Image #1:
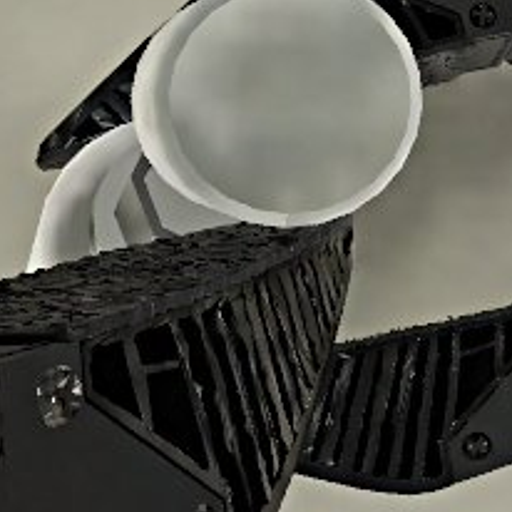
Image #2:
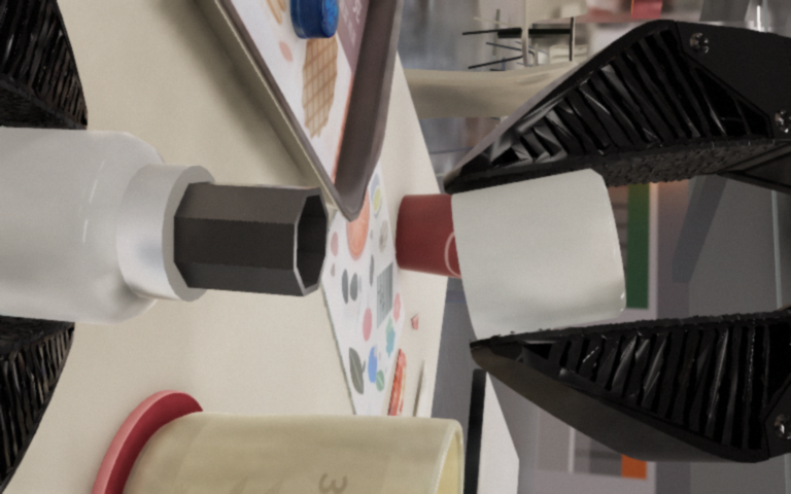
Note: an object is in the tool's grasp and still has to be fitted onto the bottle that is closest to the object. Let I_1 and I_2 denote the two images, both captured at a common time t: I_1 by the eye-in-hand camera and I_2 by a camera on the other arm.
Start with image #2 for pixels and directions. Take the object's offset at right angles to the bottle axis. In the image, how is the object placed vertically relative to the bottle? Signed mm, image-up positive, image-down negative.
-2.9 mm

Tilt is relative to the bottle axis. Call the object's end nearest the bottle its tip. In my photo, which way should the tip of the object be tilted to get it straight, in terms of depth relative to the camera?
Away from the camera

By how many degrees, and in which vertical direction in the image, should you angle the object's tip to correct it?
14° up

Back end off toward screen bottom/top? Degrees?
Toward screen top, 14°

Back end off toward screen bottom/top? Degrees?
Toward screen top, 14°
